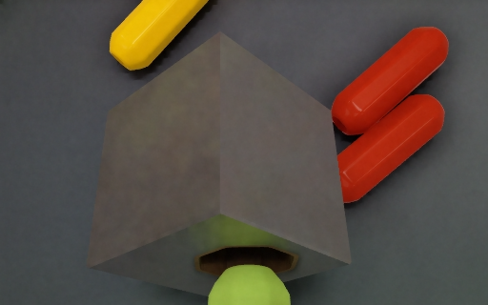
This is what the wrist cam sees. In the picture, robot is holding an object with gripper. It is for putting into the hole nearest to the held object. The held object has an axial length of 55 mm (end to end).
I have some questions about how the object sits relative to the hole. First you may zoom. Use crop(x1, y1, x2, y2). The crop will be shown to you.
crop(150, 135, 320, 305)
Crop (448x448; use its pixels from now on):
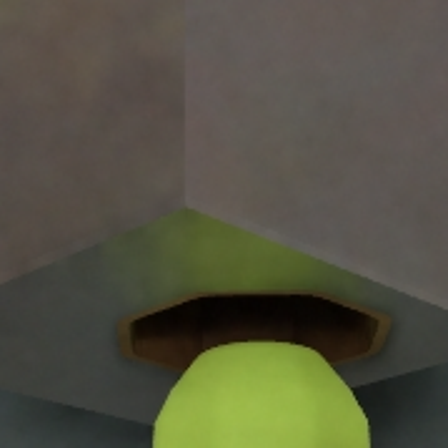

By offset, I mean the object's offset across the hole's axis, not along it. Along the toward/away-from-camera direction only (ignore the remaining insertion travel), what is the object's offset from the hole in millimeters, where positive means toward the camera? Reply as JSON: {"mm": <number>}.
{"mm": -2}

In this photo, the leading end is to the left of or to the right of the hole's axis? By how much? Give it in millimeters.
0 mm
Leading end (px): (259, 359)
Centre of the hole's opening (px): (253, 337)
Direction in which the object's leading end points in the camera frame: [-0.01, -0.86, 0.51]
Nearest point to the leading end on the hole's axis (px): (253, 352)
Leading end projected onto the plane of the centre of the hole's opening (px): (259, 344)
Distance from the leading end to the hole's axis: 2 mm
